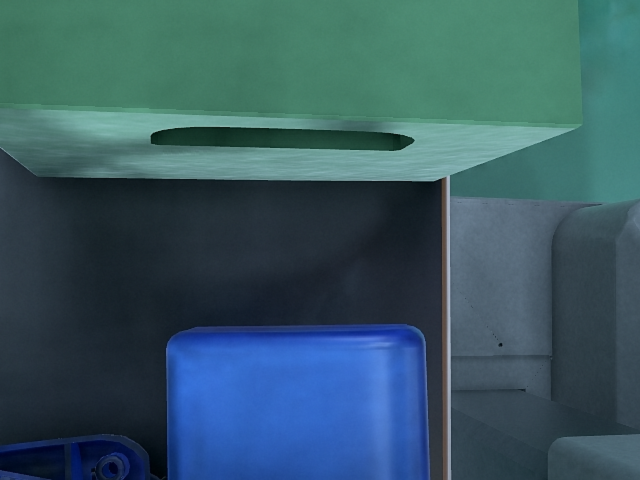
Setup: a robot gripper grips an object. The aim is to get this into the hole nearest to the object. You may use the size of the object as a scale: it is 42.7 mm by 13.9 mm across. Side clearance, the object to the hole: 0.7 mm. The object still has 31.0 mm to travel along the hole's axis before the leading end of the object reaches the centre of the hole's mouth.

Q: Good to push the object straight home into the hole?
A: No. Turn the object 22.5° clockwise, as seen from its tail end. Then slide it straight in.
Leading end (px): (291,328)
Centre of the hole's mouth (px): (287,139)
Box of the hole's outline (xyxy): [150, 126, 413, 150]
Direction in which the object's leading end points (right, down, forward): [-0.03, -1.00, 0.06]
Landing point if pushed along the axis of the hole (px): (288,139)
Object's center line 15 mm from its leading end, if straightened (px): (292,421)
